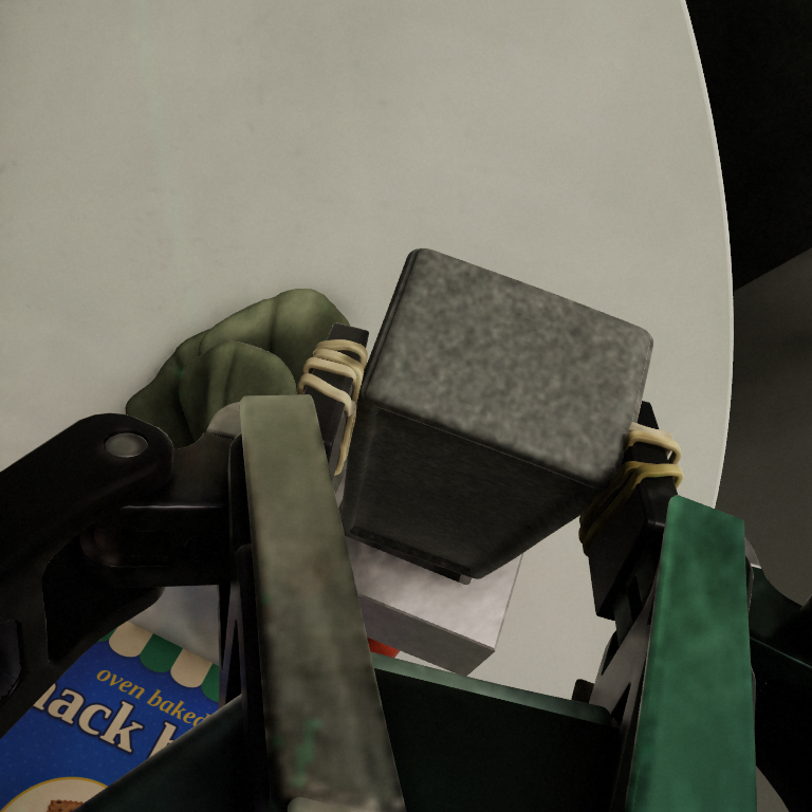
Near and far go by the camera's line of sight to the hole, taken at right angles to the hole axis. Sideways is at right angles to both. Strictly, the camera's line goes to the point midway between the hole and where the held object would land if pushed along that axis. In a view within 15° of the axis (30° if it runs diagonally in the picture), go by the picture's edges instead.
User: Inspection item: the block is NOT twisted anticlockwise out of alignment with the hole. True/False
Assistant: False
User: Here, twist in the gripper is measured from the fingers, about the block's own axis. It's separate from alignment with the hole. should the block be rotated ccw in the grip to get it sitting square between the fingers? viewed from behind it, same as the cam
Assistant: yes
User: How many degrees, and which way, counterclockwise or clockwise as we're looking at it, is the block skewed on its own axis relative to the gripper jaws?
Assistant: 7 degrees clockwise
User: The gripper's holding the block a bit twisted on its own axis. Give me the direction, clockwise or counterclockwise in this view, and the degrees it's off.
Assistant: Clockwise, 7°
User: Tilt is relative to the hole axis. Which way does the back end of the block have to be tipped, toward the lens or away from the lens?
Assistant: Away from the lens
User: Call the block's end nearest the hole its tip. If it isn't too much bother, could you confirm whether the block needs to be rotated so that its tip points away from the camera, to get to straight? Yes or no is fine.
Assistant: No
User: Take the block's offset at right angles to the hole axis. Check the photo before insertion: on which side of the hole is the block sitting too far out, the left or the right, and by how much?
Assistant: The right, 3.4 mm
